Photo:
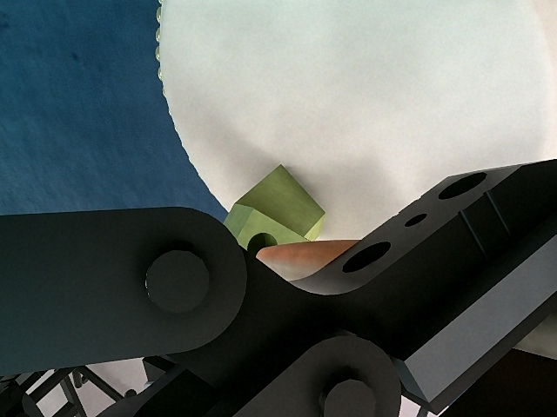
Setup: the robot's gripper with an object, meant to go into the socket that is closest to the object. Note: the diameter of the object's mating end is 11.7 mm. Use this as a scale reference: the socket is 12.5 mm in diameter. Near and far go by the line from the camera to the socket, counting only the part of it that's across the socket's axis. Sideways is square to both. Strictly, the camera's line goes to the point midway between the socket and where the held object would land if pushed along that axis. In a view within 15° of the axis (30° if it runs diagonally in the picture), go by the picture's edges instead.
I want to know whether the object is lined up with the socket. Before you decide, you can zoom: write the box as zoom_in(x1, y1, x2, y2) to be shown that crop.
zoom_in(220, 190, 330, 300)
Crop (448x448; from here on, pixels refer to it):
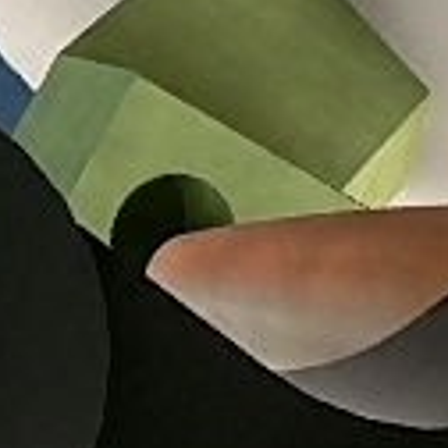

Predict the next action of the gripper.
Tilt the object's tail end 6° toward the bottom of the picture, pivoting on its leading end. Move the object 3.2 mm toward the top of the picture and 0.8 mm away from the viewer. Then guide it straight in.
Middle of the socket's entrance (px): (174, 238)
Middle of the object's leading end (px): (188, 284)
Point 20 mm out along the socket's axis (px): (238, 269)
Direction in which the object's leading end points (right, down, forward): [-0.33, 0.05, 0.94]
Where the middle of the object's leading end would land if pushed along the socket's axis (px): (151, 265)
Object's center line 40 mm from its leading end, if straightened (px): (346, 370)
